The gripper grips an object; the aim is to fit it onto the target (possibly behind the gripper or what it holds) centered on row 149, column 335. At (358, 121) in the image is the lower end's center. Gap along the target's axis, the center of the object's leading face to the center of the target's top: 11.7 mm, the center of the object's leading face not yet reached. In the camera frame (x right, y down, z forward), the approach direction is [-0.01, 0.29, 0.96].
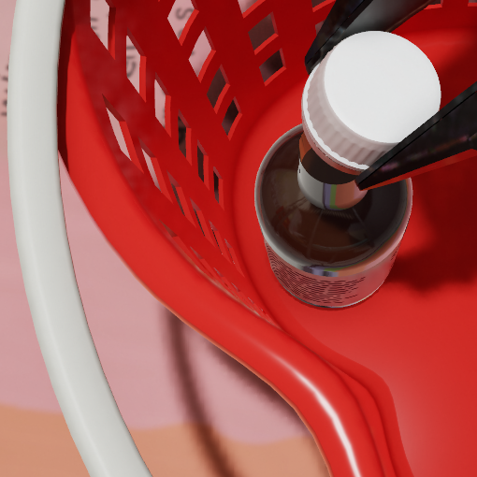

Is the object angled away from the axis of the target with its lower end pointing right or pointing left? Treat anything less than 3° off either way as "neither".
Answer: Left
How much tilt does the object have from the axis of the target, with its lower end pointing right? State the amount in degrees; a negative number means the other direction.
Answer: -14
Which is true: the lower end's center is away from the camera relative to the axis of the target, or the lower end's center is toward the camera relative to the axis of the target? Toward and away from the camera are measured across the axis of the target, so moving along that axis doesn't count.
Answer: Away
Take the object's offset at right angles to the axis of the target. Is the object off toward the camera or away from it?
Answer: away
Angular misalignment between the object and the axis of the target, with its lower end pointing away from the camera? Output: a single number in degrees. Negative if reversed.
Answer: -2
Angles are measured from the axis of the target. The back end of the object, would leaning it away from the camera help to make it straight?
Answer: No
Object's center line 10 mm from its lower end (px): (374, 98)
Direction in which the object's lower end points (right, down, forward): [-0.24, 0.30, 0.92]
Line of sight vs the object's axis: 28°
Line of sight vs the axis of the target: 20°
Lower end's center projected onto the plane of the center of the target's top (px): (355, 144)
